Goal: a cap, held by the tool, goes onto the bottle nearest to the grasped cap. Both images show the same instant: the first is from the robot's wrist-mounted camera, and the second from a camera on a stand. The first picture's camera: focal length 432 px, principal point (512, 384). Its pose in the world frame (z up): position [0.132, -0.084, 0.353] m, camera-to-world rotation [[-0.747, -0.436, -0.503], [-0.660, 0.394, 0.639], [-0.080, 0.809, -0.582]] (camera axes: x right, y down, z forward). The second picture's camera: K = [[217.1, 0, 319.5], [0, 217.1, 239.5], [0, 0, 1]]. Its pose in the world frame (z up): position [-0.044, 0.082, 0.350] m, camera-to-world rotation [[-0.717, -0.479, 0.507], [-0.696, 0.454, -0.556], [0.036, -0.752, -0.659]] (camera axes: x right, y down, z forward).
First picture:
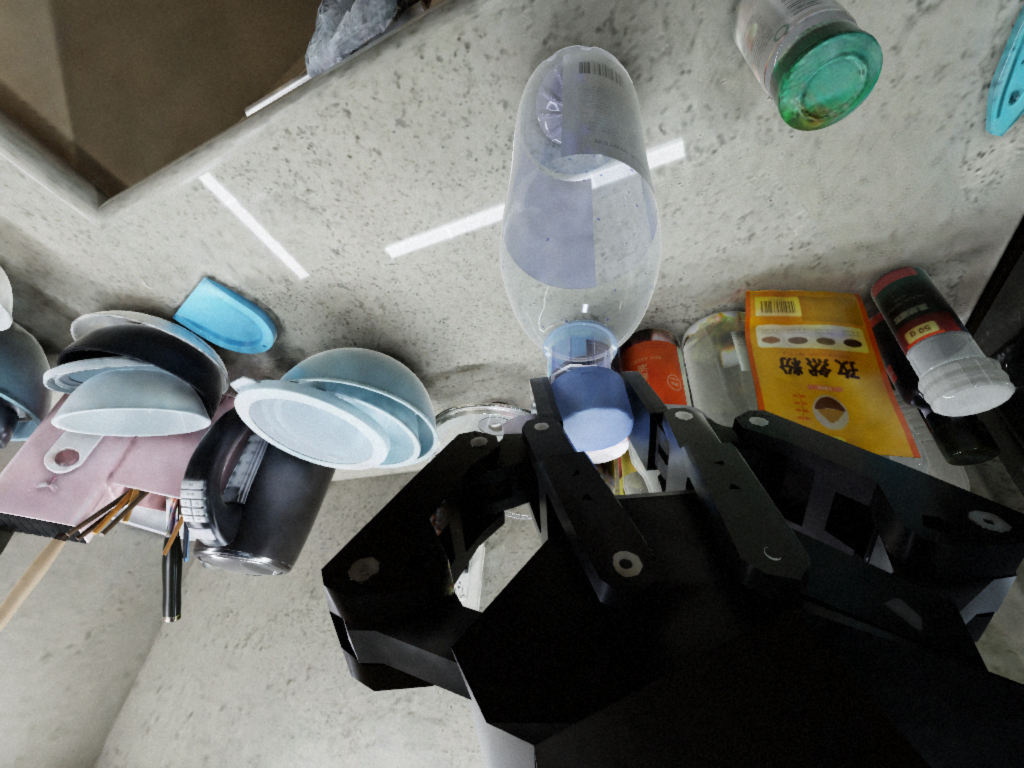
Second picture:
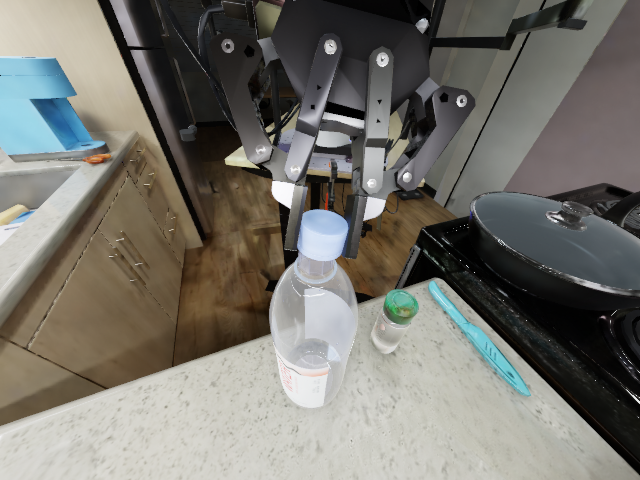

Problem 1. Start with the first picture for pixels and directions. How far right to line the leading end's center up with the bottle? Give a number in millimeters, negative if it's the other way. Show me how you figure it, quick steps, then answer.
Leading end at (585, 392), bottle at (580, 382)
Gap along the axis ≈ 3.6 mm
Pushed straight on, it lands at (585, 384)
Its miss has a component of 4.9 px right
Scale that way ≈ 2.57 px/mm
Offset = 4.9 / 2.57 = 1.9 mm
So: -1.9
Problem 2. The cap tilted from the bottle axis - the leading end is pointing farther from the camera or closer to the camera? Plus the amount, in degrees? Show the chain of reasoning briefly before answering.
If it were straight, the cap would be seen about 55° from end-on
It's seen about 52° from end-on
Its back end leans 55 - 52 = 3° closer to the camera, so its leading end points farther from the camera
So: 3° farther
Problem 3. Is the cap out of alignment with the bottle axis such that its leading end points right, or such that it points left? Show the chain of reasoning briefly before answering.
Leading end at (585, 392)
10 mm back along its center line: (589, 412)
If it were straight, that would be at (586, 413)
The difference has a component of 4.0 px right
At about 2.7 px/mm, that's 4.0 / 2.7 = 1.5 mm
Its back end leans asin(1.5 / 10) = 9° that way, so its leading end points left
So: left
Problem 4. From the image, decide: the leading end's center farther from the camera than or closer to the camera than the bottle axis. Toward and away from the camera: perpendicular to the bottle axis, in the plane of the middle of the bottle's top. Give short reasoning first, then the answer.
The first picture: leading end at (585, 392), bottle at (580, 382)
The second picture: leading end at (319, 245), bottle at (316, 248)
Let g be the gap along the axis, d the offset away from the first picture's camera, and s the offset to the right in the first picture
s ≈ 1.9 mm
In the first picture it looks 3.7 mm out along the axis: 0.81 g + 0.59 d = 3.7
In the second picture it looks 1.8 mm out along the axis: 0.73 g - 0.68 d + 0.07 s = 1.8
Solving: g = 3.6 mm, d = 1.4 mm
So: farther
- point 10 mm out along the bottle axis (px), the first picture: (580, 404)
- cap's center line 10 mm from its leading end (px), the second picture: (322, 232)
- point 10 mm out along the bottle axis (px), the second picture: (316, 236)
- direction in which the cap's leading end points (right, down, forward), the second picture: [-0.17, 0.79, 0.58]
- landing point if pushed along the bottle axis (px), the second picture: (319, 249)
